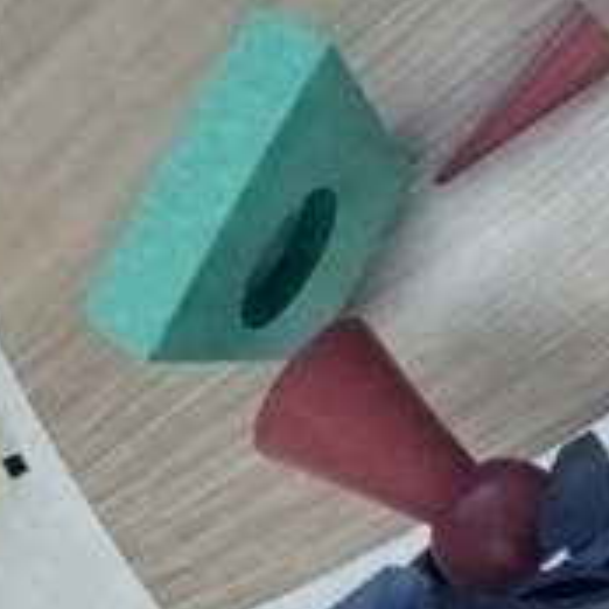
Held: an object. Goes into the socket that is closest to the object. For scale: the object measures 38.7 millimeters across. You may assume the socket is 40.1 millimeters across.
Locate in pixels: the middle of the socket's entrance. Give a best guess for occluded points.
(291, 259)
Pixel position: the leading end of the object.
(307, 383)
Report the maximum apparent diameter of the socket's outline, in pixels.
164 px
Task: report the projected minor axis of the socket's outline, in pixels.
54 px
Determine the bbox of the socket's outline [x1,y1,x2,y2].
[241, 186, 337, 329]
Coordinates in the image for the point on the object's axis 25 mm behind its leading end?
(394, 448)
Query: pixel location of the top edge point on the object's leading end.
(355, 314)
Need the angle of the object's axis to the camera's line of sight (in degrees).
70 degrees
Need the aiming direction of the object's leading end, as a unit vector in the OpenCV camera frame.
[-0.77, -0.48, 0.42]
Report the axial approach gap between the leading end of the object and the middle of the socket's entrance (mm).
21.4 mm
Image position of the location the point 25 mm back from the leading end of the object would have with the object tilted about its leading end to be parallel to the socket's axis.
(401, 442)
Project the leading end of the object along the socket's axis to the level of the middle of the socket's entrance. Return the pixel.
(232, 334)
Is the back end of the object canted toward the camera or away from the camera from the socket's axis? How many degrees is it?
toward, 7 degrees
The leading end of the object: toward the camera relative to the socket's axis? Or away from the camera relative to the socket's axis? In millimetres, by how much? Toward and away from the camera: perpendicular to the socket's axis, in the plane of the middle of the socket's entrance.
Can't tell exactly from this view: probably between 12.0 mm toward and 0.0 mm. I'd look again from closer, or from another side.
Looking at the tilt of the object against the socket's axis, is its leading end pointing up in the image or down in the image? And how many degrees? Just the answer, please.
up, 4 degrees
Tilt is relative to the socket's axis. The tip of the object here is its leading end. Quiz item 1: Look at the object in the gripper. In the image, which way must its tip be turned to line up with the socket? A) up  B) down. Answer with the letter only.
B
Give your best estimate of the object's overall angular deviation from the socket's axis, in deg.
8 degrees
